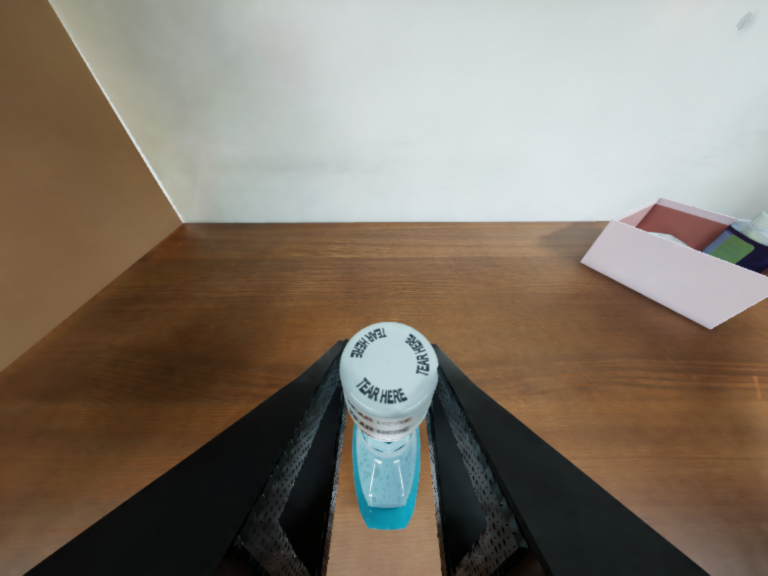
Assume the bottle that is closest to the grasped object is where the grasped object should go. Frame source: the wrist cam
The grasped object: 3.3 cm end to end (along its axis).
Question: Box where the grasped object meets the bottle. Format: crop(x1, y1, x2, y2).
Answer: crop(290, 330, 480, 520)
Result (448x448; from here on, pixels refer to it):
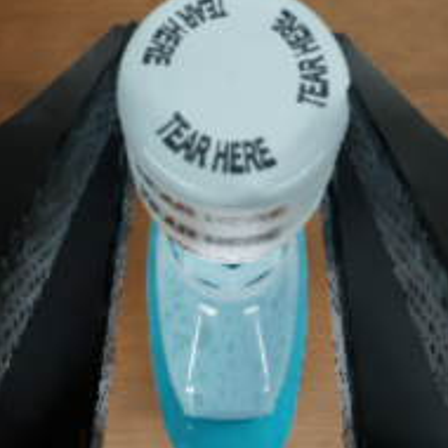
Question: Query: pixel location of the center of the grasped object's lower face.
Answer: [229, 157]
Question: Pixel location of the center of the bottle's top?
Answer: [228, 199]
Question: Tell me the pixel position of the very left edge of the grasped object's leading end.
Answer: [140, 151]
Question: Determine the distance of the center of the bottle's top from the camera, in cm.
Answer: 12.4 cm
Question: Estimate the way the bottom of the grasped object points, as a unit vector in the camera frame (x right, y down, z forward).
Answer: [0.00, 0.68, 0.73]
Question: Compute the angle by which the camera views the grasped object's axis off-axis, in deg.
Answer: 18°
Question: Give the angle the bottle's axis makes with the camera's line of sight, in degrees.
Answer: 17°
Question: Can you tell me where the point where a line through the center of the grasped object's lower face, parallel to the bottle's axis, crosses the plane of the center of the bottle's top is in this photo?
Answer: [228, 198]
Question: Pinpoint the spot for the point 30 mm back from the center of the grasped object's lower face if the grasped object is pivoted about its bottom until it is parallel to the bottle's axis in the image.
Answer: [233, 71]
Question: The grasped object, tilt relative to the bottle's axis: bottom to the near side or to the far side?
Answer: far side
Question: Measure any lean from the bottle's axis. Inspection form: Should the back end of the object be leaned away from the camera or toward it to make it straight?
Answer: The back end should be leaned 3° away from the camera.
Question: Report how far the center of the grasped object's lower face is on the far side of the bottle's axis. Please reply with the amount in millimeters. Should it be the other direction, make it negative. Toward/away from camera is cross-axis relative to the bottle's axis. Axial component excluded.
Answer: +0.3
